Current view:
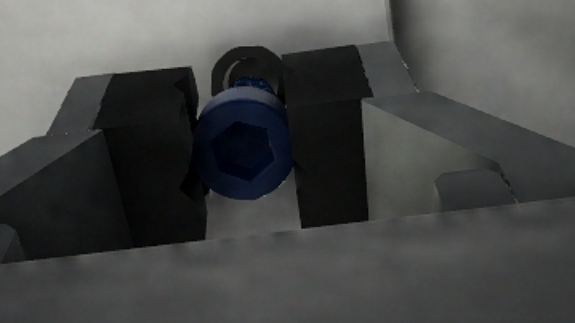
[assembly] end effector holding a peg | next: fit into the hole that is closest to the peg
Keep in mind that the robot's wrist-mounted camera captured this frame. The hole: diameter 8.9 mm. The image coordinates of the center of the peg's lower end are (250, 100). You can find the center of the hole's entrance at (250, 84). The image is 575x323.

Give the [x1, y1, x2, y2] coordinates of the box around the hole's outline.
[223, 57, 278, 112]
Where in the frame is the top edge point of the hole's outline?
(250, 57)
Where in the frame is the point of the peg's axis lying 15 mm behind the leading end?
(247, 123)
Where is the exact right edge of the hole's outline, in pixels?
(278, 84)
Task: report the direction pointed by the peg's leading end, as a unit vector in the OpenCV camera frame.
[-0.03, -0.20, 0.98]
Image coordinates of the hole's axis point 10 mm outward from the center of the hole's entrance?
(247, 87)
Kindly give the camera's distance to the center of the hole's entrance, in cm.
11.3 cm
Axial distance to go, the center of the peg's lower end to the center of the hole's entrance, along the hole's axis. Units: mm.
Can't tell exactly when looking along the axis: roughly 0 to 8 mm. A side view would help.
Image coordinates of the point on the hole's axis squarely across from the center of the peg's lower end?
(250, 85)
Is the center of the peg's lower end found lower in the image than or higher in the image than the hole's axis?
lower
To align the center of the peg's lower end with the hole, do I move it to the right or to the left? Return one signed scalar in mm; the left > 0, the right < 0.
0.1
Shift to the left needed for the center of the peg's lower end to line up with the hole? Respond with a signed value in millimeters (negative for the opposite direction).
0.1
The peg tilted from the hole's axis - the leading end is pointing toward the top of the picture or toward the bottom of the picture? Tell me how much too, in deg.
8.7° up
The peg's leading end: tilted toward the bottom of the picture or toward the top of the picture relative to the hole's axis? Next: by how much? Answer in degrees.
8.7° up
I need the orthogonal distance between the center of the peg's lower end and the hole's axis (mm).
2.5
